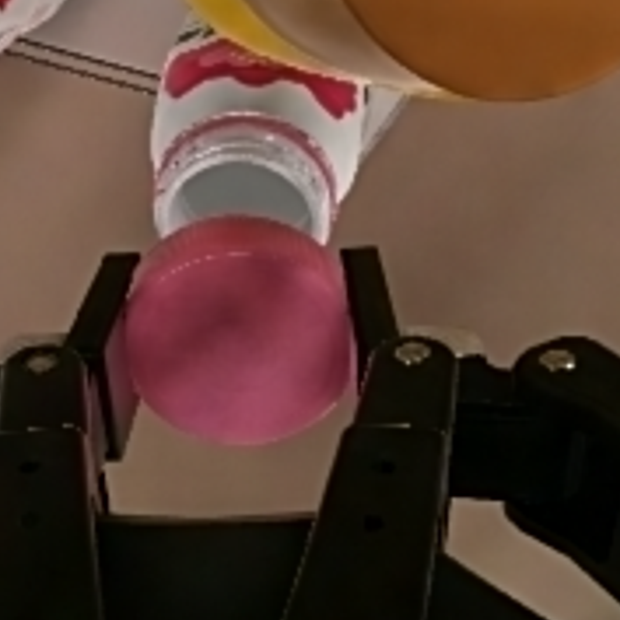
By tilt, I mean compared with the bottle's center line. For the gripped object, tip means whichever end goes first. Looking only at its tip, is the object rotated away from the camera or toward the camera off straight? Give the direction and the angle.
Away from the camera, 5°
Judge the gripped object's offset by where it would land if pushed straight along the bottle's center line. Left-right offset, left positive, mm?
-3.1 mm
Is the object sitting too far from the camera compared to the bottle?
Yes
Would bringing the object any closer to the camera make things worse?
No
